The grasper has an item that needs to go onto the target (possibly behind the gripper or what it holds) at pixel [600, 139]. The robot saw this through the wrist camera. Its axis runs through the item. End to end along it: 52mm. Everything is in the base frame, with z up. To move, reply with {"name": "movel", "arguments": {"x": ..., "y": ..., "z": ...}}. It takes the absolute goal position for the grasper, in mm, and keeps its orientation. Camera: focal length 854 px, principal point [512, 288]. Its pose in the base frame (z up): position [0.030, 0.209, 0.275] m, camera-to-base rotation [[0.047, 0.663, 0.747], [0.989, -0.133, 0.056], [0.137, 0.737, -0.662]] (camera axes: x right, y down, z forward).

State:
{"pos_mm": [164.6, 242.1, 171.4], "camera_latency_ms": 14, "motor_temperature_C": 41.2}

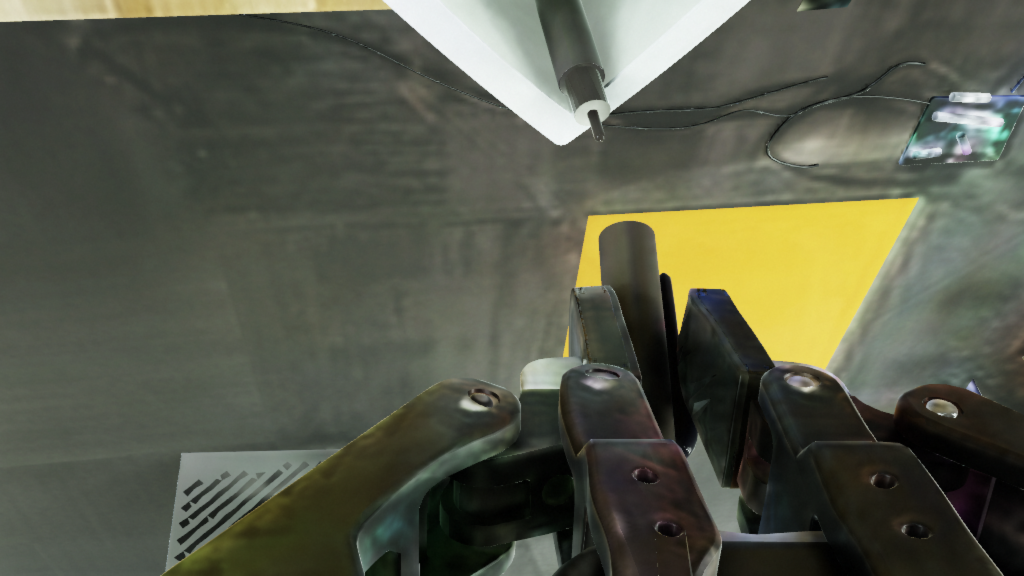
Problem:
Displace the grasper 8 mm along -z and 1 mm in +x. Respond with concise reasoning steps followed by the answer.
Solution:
Now at [164.6, 242.1, 171.4]
Move by [1.0, 0.0, -8.0]
x: 164.6 + 1.0 = 165.6
y: 242.1 + 0.0 = 242.1
z: 171.4 - 8.0 = 163.4
So: {"name": "movel", "arguments": {"x": 165.6, "y": 242.1, "z": 163.4}}
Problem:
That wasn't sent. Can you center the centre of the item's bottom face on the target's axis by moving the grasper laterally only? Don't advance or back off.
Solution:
{"name": "movel", "arguments": {"x": 160.6, "y": 242.3, "z": 171.4}}
